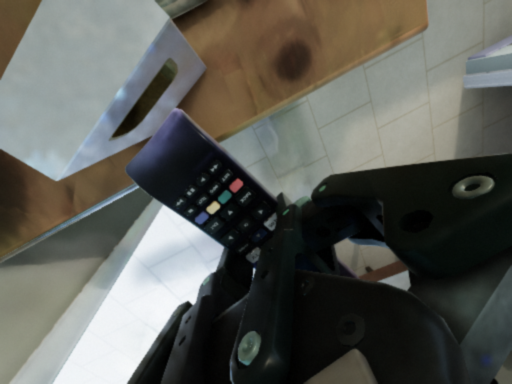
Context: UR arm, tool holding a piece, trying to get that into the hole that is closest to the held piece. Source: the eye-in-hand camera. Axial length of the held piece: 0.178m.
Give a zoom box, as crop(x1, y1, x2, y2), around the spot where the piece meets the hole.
crop(70, 10, 340, 280)
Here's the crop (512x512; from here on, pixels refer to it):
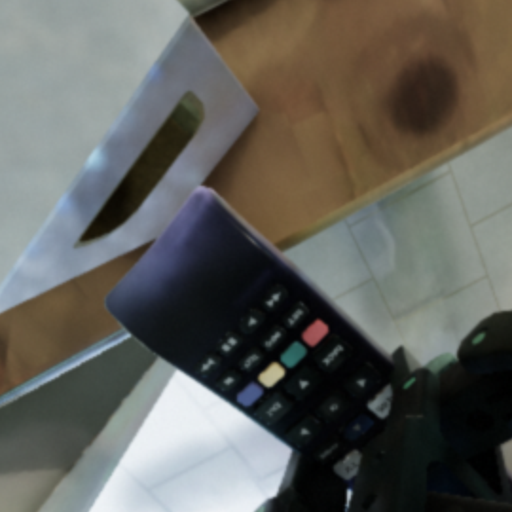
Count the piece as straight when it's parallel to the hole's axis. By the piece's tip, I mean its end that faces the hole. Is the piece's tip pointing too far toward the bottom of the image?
No
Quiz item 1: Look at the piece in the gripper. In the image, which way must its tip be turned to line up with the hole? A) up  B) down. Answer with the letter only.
B
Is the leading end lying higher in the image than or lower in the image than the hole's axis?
Lower
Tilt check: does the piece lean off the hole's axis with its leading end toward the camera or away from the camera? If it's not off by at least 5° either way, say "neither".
neither
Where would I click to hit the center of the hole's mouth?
(147, 174)
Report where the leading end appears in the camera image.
(154, 240)
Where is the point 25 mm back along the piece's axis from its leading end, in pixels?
(227, 301)
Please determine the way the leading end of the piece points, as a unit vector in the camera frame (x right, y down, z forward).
[-0.68, -0.63, -0.38]
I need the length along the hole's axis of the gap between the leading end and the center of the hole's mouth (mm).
11.4 mm
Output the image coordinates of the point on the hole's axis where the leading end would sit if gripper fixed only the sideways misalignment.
(184, 206)
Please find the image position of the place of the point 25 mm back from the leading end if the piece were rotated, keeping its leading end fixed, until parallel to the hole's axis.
(229, 299)
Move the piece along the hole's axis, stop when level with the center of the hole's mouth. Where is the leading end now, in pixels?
(115, 209)
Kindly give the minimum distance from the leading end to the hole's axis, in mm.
12.6 mm
